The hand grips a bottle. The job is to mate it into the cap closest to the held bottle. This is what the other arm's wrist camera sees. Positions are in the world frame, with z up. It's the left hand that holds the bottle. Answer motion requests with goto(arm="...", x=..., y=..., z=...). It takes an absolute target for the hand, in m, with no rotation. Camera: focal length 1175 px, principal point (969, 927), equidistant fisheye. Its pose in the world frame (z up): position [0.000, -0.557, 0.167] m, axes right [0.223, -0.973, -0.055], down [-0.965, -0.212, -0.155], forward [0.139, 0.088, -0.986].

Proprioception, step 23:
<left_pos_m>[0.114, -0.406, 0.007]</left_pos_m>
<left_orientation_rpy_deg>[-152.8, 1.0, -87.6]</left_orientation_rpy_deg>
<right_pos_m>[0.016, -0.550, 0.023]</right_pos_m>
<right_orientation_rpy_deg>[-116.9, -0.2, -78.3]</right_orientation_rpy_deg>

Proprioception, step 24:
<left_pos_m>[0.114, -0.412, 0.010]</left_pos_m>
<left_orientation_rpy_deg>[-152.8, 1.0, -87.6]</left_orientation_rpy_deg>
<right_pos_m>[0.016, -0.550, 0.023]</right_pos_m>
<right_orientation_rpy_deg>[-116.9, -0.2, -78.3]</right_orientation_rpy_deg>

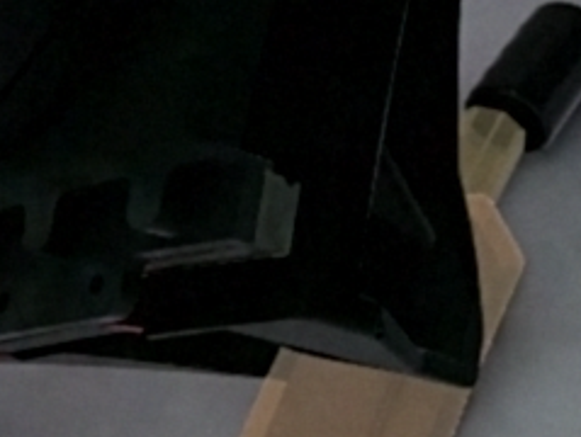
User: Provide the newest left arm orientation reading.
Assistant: [-152.8, 1.0, -87.6]

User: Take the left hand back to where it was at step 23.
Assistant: goto(arm="left", x=0.114, y=-0.406, z=0.007)

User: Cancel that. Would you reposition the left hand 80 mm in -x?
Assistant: goto(arm="left", x=0.034, y=-0.412, z=0.010)

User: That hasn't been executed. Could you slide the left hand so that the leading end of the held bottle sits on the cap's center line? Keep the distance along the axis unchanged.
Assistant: goto(arm="left", x=0.114, y=-0.414, z=0.010)
